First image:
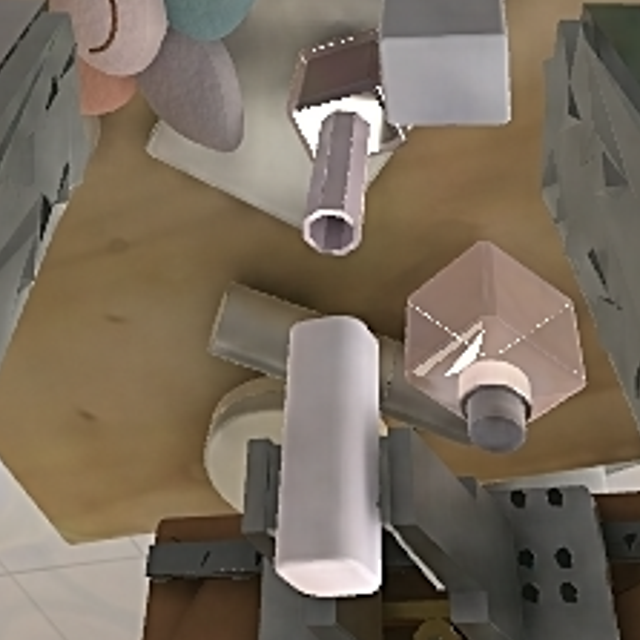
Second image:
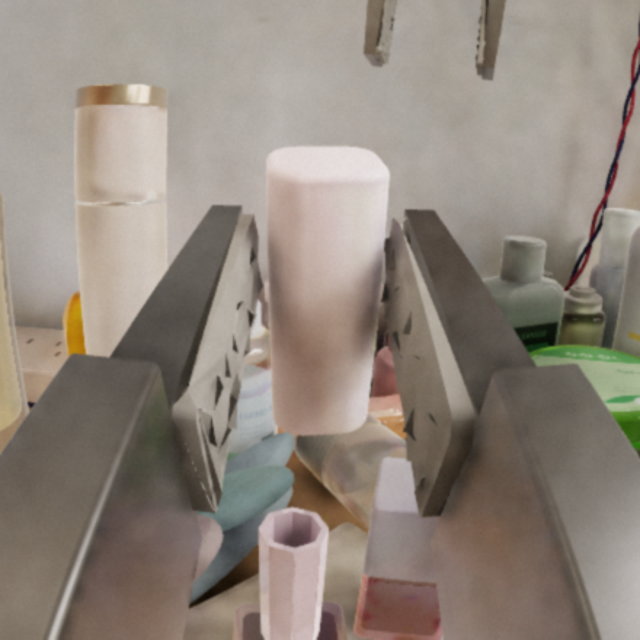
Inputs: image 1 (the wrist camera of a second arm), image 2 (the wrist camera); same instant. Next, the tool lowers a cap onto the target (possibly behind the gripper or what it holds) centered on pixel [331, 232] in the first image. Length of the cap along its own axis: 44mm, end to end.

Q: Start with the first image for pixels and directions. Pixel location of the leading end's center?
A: (334, 337)

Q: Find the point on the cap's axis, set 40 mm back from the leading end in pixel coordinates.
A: (328, 557)

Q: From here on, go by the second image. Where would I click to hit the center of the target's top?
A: (293, 528)

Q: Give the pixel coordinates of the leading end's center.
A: (318, 403)

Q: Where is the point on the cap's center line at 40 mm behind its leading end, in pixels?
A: (325, 182)

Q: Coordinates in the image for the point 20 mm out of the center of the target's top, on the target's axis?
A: (295, 453)

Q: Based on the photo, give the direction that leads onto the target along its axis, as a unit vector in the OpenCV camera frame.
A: [-0.02, 0.99, 0.14]

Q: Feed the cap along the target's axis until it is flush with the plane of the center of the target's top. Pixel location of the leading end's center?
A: (312, 530)

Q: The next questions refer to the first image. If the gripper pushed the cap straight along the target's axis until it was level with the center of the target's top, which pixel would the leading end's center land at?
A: (347, 230)

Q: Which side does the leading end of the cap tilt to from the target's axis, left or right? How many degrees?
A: left, 5 degrees

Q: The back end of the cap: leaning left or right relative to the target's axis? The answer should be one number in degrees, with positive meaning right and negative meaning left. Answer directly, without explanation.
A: 5

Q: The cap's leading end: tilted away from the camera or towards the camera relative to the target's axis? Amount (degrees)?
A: towards, 13 degrees

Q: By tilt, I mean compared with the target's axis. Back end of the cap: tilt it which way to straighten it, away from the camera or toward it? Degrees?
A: Toward the camera, 13°

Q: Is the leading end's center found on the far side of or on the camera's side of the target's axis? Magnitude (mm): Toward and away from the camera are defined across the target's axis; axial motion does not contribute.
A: camera's side, 1.3 mm

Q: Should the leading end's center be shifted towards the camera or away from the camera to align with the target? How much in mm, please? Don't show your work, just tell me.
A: away, 1.3 mm

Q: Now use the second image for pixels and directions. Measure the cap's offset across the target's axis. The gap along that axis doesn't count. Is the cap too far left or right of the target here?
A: right

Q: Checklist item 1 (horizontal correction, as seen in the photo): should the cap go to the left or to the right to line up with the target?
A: Left
